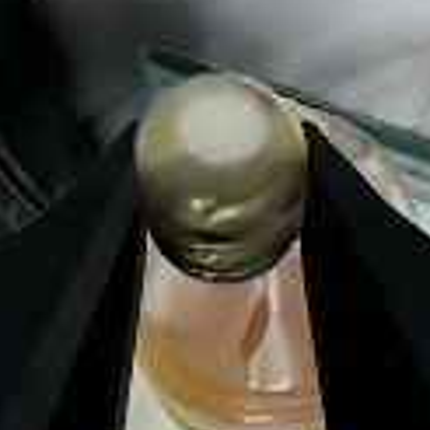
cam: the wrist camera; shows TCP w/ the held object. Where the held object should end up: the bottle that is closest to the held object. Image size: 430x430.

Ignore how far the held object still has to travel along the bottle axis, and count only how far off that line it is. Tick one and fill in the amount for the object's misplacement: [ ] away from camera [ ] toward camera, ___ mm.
Toward camera, 12 mm
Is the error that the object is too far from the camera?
No
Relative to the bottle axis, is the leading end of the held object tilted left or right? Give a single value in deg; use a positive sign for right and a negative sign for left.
1
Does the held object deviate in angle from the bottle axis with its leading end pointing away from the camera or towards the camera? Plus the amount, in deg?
1 degree towards
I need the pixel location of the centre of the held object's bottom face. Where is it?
[222, 193]
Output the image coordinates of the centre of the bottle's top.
[278, 149]
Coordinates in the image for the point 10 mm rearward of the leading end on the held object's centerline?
[222, 171]
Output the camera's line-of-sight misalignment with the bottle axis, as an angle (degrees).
24
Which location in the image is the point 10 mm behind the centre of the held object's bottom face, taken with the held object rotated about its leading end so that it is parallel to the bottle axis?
[222, 171]
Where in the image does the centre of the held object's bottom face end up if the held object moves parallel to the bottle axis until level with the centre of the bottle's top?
[222, 204]
